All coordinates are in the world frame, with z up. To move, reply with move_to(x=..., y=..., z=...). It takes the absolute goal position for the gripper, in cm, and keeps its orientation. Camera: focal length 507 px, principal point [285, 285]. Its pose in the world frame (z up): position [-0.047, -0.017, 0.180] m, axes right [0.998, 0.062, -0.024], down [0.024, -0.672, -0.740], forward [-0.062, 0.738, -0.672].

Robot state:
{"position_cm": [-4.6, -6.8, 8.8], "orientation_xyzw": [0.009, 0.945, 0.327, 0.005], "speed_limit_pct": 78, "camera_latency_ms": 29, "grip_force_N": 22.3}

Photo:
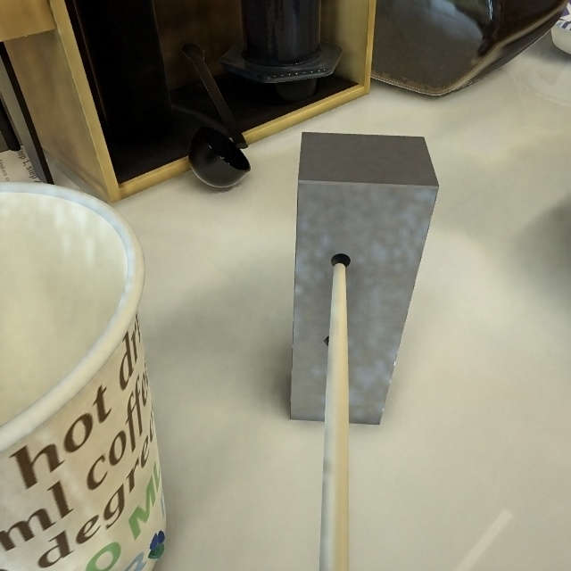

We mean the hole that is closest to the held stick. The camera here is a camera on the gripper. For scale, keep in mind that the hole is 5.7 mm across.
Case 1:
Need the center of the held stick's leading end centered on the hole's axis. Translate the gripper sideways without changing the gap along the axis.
move_to(x=-4.6, y=-6.8, z=9.0)
